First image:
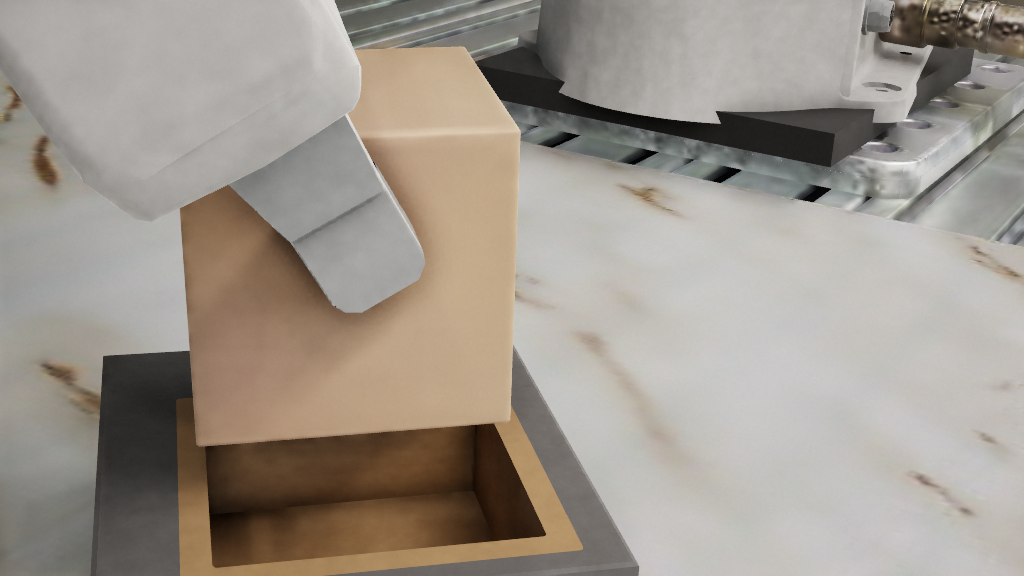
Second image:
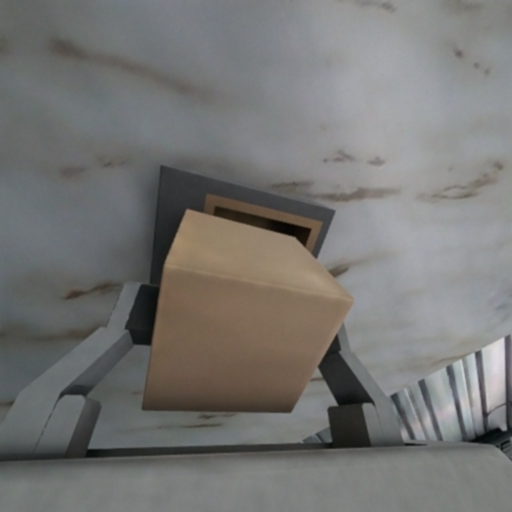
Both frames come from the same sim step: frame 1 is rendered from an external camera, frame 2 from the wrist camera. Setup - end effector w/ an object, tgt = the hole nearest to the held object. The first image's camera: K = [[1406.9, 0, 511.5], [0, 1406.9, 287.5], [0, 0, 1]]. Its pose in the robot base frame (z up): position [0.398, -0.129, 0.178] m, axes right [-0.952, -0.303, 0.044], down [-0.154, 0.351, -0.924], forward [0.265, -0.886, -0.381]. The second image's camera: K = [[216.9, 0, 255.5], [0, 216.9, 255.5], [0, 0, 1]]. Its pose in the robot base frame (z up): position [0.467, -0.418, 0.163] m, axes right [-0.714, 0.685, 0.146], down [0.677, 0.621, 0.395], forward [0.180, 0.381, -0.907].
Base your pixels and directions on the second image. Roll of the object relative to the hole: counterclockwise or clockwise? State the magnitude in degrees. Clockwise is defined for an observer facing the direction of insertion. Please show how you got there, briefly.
Across its leading end, its midline runs from (176, 261) to (278, 281)
Matched to the hole, that would run from (176, 263) to (278, 279)
So it's rolled about 2° clockwise
Answer: 2° clockwise
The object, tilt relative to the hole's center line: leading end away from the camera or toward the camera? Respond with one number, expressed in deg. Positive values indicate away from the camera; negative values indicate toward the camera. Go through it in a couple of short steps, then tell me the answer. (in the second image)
If it were straight, the object would be seen about 28° from end-on
It's seen about 29° from end-on
Its tail end leans 29 - 28 = 1° away from the camera, so its leading end points toward the camera
Answer: -1
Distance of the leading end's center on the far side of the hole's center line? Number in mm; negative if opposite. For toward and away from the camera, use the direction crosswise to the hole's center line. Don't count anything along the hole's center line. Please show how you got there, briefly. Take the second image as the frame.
The second image: leading end at (230, 271), hole at (253, 262)
The first image: leading end at (343, 364), hole at (361, 467)
Let g be the gap along the axis, d the offset away from the second image's camera, and s the offset to the right in the second image
s ≈ -15.0 mm
In the second image it looks 1.0 mm out along the axis: 0.44 g + 0.89 d + 0.1 s = 1.0
In the first image it looks 21.4 mm out along the axis: 0.87 g - 0.26 d - 0.42 s = 21.4
Solving: g = 15.9 mm, d = -5.0 mm
Answer: -5.0
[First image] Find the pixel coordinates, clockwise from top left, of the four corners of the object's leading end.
(198, 313), (461, 297), (512, 423), (197, 448)
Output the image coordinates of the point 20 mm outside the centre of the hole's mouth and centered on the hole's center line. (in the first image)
(361, 379)
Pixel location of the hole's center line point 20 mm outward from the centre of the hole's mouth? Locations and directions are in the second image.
(258, 277)
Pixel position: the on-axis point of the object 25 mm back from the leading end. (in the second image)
(233, 297)
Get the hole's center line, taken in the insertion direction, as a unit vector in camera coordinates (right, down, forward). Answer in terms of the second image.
[-0.15, -0.39, 0.91]
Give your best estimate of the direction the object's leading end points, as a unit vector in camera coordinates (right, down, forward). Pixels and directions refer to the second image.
[-0.16, -0.42, 0.89]
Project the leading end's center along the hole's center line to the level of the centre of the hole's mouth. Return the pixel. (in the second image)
(229, 260)
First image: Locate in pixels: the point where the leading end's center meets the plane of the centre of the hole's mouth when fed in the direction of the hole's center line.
(343, 431)
